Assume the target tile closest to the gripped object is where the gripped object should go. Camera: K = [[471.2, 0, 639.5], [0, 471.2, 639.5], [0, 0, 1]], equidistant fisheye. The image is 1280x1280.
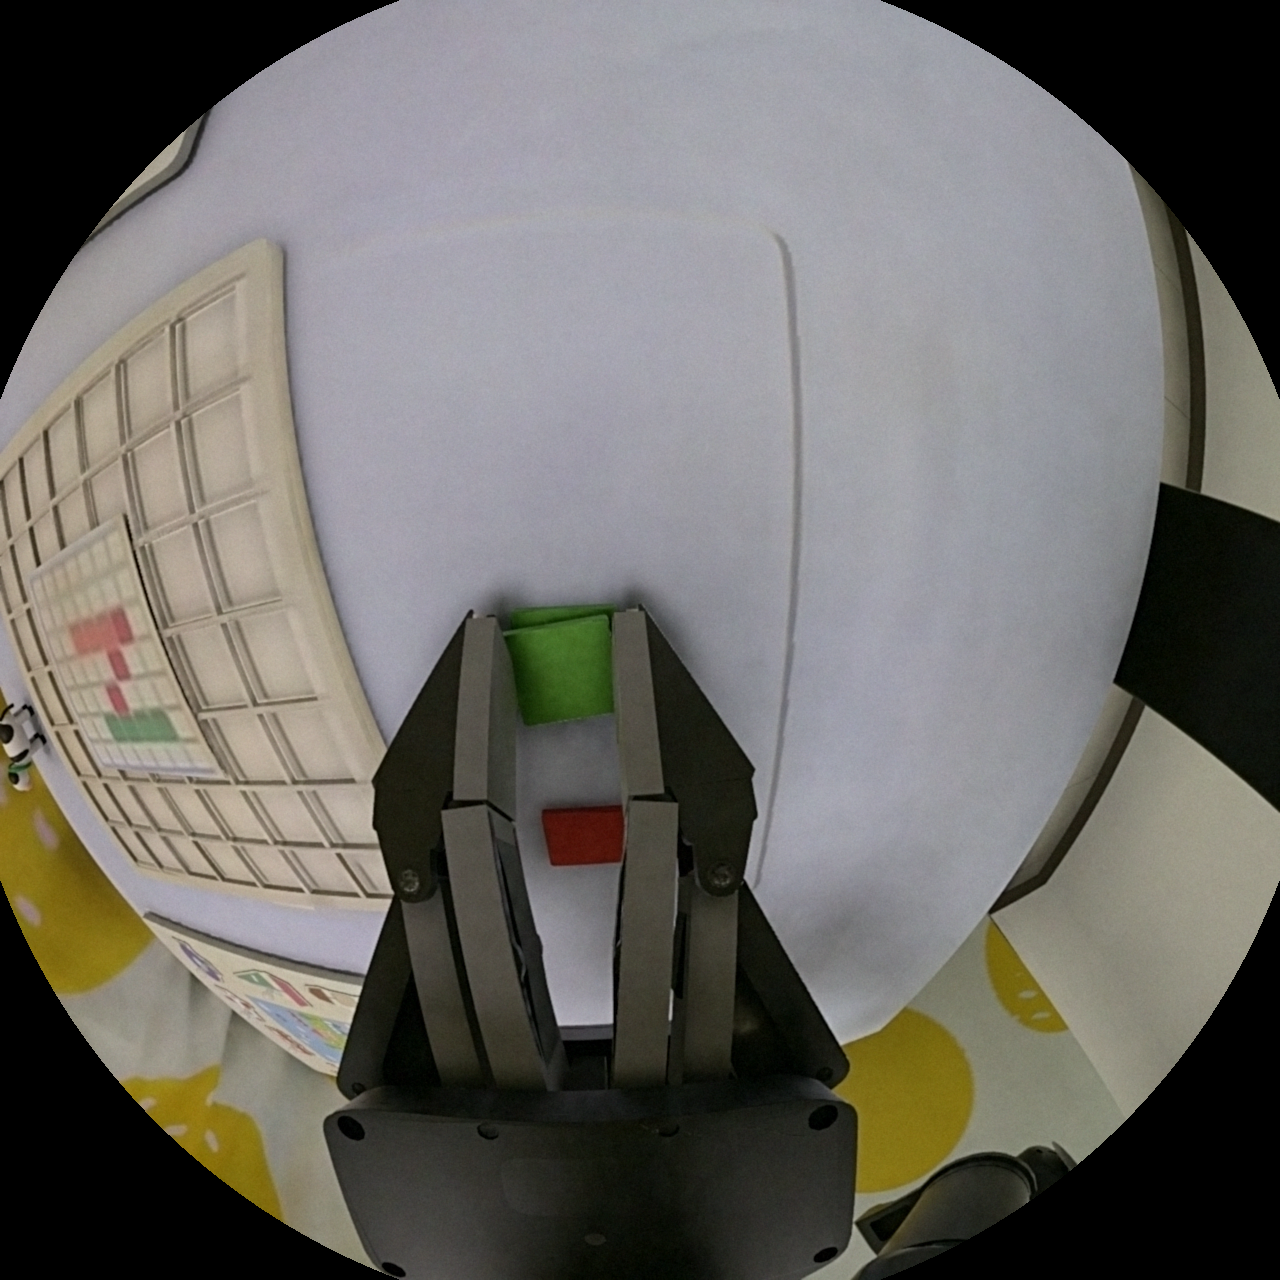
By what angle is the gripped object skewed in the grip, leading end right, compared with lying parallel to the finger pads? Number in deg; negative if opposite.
0
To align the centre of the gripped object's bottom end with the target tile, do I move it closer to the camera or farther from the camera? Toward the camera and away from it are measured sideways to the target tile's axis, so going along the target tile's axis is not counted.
closer
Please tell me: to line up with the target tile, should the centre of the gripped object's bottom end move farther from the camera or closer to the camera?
closer
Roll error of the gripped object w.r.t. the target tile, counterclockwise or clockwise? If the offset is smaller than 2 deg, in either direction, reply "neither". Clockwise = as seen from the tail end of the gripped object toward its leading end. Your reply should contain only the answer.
counterclockwise
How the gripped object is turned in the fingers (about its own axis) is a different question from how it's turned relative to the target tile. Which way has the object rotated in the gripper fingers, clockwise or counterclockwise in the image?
Counterclockwise
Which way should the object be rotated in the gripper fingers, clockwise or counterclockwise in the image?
Clockwise
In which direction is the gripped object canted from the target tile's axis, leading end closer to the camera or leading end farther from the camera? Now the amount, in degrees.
closer, 2 deg
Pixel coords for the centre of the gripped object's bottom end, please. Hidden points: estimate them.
(563, 670)
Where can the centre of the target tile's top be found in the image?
(566, 658)
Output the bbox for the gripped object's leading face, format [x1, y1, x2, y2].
[499, 613, 623, 720]
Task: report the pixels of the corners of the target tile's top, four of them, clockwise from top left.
(509, 611), (617, 606), (619, 700), (520, 705)
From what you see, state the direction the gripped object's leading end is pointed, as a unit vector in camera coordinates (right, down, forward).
[-0.11, -0.43, 0.90]
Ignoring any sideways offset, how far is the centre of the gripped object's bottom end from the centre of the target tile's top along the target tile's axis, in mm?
2.6 mm
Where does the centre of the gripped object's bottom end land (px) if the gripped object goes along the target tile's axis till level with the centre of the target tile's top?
(563, 665)
